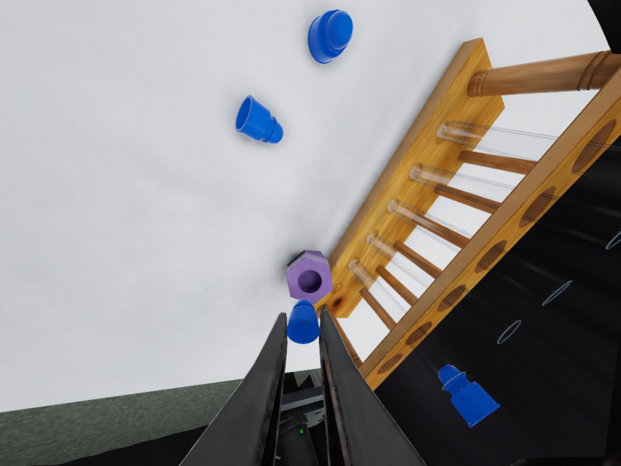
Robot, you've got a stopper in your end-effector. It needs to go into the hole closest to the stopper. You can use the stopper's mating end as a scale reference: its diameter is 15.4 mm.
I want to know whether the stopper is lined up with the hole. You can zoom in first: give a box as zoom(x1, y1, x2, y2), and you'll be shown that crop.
zoom(260, 240, 380, 360)
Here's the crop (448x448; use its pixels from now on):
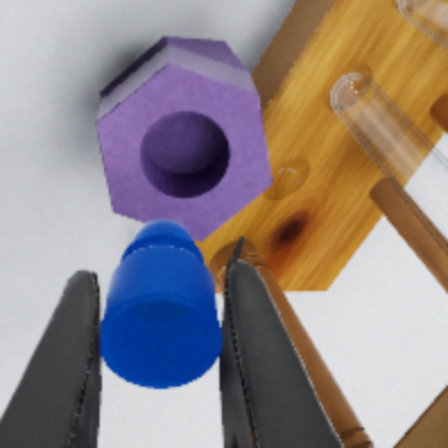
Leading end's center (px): (163, 238)
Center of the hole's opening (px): (185, 155)
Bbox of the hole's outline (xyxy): [139, 111, 230, 198]
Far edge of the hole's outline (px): (185, 198)
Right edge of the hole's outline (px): (230, 153)
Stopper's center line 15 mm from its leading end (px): (161, 312)
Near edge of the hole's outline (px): (184, 111)
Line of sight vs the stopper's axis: 40°
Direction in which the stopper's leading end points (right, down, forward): [-0.02, -0.33, 0.94]
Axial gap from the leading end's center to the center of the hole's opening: 27.3 mm
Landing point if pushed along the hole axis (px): (164, 168)
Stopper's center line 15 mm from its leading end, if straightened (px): (162, 293)
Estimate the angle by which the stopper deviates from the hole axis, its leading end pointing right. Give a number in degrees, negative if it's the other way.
1
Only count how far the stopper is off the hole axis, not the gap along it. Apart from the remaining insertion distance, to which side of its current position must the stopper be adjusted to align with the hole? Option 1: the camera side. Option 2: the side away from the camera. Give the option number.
1
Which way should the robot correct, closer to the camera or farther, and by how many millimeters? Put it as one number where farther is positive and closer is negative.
-2.6 mm
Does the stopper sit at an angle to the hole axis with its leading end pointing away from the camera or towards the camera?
Towards
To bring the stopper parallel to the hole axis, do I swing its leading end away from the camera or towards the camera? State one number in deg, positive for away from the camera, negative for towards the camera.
12
